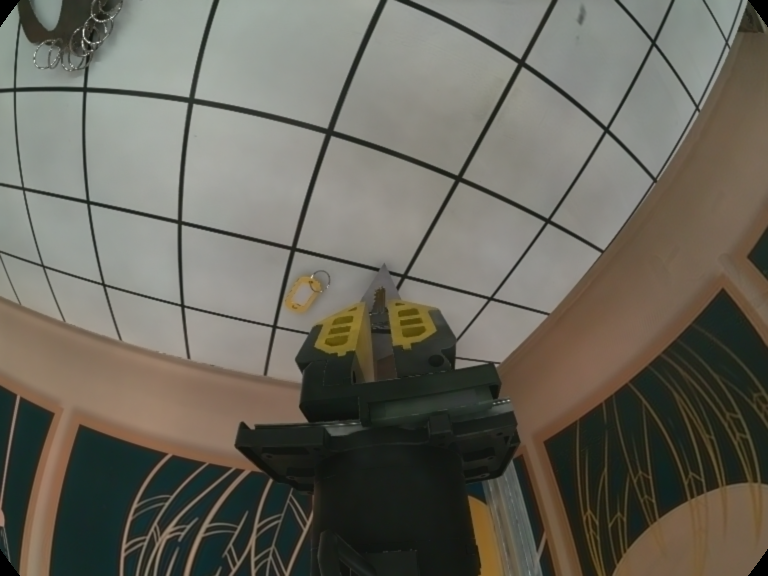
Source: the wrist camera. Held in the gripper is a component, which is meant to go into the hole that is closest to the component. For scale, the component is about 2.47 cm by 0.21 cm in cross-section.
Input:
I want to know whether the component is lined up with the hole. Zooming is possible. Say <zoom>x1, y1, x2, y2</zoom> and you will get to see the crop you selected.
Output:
<zoom>290, 220, 420, 350</zoom>
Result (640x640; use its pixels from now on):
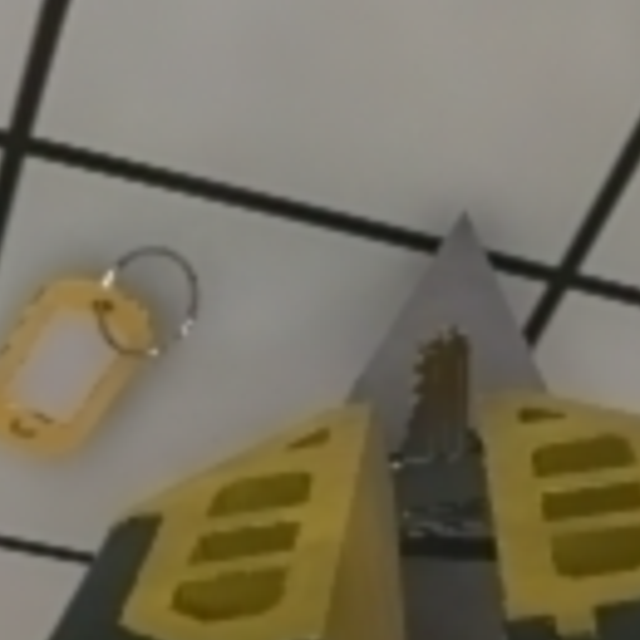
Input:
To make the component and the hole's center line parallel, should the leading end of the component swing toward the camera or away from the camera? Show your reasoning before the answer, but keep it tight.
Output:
Leading end at (440, 527)
50 mm back along its center line: (436, 340)
If it were straight, that would be at (441, 237)
The difference has a component of 87.3 px toward the camera
At about 5.91 px/mm, that's 87.3 / 5.91 = 14.8 mm
Its tail end leans asin(14.8 / 50) = 17° that way, so its leading end points away from the camera
=> toward
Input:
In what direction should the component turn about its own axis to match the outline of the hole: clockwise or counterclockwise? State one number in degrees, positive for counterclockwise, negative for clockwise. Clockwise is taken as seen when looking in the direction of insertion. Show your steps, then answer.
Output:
Across its leading end, its midline runs from (366, 540) to (513, 514)
Matched to the hole, that would run from (365, 524) to (515, 531)
So it's rolled about 14° counterclockwise
=> -14
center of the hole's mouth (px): (439, 547)
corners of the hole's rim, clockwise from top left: (344, 531), (537, 540), (536, 562), (341, 554)
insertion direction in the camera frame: [-0.01, 0.74, 0.67]
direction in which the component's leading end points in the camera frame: [-0.01, 0.51, 0.86]
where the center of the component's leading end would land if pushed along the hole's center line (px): (440, 550)
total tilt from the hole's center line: 17 degrees
